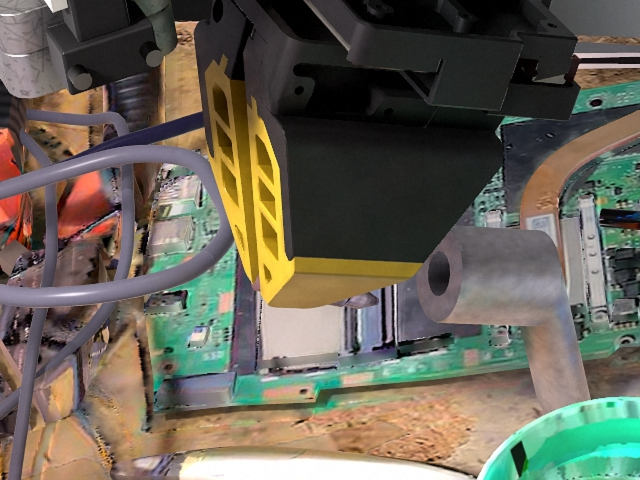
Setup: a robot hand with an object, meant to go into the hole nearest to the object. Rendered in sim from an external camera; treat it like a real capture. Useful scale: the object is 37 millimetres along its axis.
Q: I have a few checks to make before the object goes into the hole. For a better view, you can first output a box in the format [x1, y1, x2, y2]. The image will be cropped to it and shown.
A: [290, 210, 480, 400]
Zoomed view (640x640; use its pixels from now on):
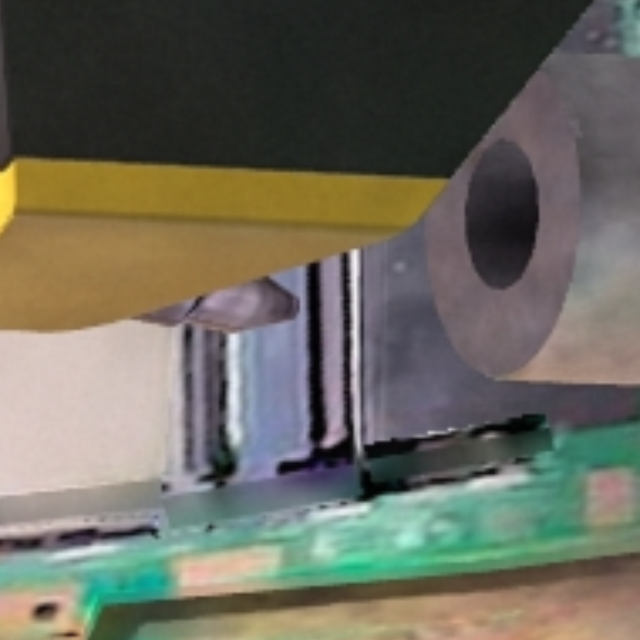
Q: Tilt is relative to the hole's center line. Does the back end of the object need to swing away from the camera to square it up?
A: Yes
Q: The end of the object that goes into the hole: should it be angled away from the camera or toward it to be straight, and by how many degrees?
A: Toward the camera, 7°
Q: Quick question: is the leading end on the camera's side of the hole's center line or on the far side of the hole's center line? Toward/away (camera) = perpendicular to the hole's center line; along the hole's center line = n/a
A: far side
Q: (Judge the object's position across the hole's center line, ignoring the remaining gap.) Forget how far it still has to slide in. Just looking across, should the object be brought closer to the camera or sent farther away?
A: closer
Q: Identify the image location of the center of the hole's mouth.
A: (501, 214)
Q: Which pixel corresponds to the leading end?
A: (292, 307)
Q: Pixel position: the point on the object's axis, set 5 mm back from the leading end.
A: (239, 297)
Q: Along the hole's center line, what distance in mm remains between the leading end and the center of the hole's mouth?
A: 15.4 mm
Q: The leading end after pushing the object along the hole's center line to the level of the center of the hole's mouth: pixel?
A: (467, 314)
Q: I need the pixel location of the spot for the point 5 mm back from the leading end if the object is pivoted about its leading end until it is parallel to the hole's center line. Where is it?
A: (234, 305)
